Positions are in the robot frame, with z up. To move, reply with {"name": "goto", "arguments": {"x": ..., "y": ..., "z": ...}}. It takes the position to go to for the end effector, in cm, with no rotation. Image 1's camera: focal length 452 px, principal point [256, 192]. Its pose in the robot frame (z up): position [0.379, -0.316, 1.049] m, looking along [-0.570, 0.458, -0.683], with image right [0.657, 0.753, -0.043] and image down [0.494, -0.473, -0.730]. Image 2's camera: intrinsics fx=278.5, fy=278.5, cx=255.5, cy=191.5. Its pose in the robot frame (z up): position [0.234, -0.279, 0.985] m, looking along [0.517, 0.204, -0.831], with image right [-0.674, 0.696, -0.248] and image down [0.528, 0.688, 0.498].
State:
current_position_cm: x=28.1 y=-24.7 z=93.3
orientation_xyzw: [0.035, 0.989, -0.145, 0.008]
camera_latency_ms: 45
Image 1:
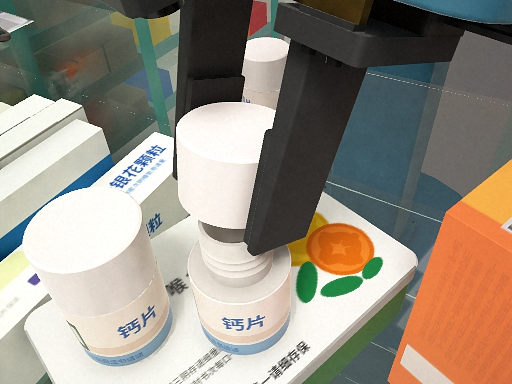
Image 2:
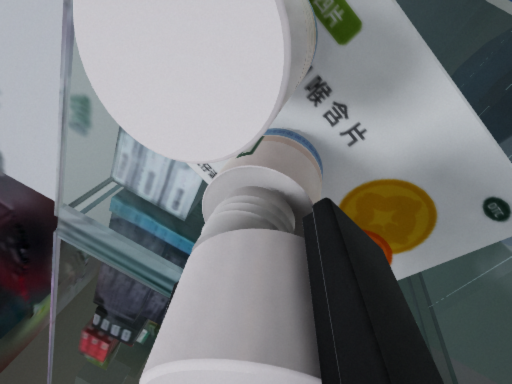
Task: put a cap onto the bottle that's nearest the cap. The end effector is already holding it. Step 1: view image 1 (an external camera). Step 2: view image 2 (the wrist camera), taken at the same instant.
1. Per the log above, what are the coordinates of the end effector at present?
x=28.1 y=-24.7 z=93.3
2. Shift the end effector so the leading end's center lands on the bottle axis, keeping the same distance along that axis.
{"name": "goto", "arguments": {"x": 28.8, "y": -25.3, "z": 93.3}}
